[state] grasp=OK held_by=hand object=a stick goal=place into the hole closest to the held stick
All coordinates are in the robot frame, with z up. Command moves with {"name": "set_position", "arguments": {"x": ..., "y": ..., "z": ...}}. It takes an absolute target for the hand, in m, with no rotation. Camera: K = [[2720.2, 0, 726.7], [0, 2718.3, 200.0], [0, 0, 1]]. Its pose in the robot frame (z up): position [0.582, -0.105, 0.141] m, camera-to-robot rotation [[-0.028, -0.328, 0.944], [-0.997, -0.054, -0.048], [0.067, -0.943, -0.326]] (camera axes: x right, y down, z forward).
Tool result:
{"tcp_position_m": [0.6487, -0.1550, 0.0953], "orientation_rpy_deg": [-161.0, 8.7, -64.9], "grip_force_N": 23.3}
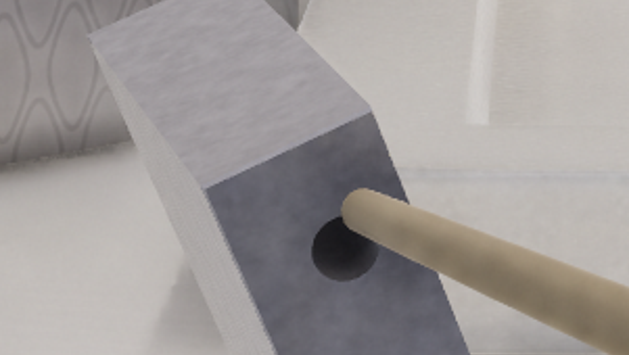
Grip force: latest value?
23.3 N

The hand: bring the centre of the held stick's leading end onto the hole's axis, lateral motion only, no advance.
{"name": "set_position", "arguments": {"x": 0.6486, "y": -0.1547, "z": 0.0909}}
